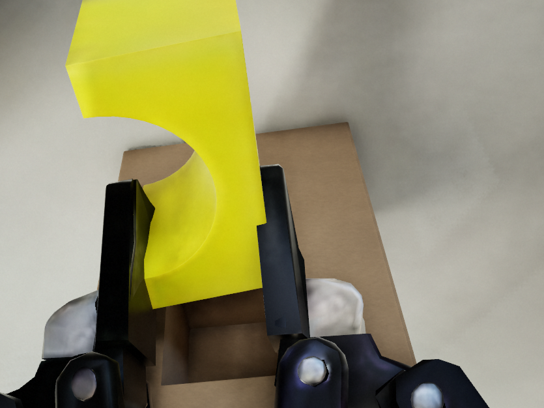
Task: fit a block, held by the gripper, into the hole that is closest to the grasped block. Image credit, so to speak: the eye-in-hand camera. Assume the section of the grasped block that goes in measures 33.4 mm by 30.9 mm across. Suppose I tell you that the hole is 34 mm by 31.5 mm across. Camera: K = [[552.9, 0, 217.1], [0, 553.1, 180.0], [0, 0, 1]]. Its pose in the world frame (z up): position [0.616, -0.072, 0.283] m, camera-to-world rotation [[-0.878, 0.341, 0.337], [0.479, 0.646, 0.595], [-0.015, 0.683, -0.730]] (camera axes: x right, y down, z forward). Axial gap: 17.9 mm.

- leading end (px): (212, 246)
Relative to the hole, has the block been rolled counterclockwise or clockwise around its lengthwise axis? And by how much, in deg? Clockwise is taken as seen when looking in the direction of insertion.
counterclockwise, 6°
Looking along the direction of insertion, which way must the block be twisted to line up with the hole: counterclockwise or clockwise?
clockwise
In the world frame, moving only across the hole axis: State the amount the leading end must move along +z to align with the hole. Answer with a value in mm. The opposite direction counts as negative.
9.3
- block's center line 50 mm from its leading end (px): (172, 65)
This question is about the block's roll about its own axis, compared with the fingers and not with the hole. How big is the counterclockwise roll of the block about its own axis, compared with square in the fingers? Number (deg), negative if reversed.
6
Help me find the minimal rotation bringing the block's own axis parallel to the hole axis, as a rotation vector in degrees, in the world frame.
[-5, 2, 1]
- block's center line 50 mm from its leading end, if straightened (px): (166, 77)
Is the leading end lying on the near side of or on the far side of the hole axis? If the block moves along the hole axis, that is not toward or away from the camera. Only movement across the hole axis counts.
far side
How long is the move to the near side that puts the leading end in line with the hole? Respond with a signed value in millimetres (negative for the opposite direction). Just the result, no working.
9.0
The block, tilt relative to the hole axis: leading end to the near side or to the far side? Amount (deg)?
near side, 5°
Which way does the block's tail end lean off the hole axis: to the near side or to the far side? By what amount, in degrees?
far side, 5°
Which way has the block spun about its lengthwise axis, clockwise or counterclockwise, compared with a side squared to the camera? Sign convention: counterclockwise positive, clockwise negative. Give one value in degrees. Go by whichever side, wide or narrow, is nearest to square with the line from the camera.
-4
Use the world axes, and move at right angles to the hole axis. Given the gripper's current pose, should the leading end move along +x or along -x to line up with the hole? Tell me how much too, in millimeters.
0.0 mm
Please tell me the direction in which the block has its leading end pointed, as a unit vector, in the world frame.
[0.34, 0.94, 0.08]
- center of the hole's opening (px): (223, 318)
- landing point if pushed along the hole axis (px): (223, 289)
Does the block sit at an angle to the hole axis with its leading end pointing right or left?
left
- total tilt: 5°
